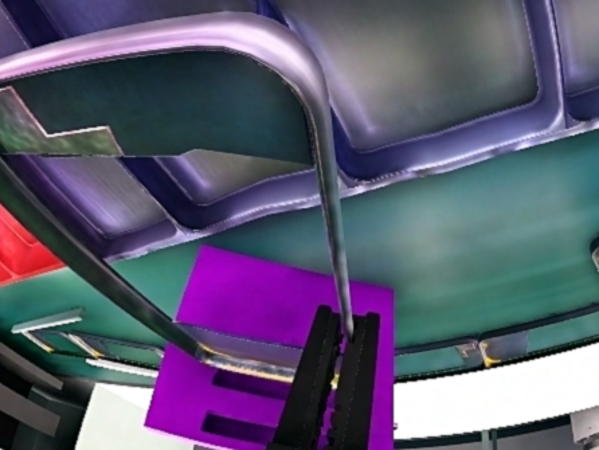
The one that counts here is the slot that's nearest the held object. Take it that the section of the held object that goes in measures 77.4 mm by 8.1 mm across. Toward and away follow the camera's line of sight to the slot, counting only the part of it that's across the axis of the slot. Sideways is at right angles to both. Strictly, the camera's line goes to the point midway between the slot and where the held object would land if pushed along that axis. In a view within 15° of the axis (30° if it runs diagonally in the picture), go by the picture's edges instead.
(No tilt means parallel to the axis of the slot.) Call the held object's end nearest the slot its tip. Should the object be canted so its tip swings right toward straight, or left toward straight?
Left

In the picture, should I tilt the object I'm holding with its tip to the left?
Yes

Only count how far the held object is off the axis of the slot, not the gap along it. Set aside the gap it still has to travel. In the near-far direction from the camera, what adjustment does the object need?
Move it farther from the camera.

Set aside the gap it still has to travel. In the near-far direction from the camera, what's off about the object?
It's too near the camera.

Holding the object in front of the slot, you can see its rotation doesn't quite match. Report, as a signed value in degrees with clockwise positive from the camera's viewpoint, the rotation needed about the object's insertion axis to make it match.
-4 degrees

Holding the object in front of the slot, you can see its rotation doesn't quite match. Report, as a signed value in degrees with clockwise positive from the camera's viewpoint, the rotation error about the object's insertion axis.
+4 degrees

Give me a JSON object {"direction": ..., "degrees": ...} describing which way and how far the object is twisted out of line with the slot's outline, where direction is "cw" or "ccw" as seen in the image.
{"direction": "cw", "degrees": 4}

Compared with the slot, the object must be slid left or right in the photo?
Right

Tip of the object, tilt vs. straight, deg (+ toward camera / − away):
-15°
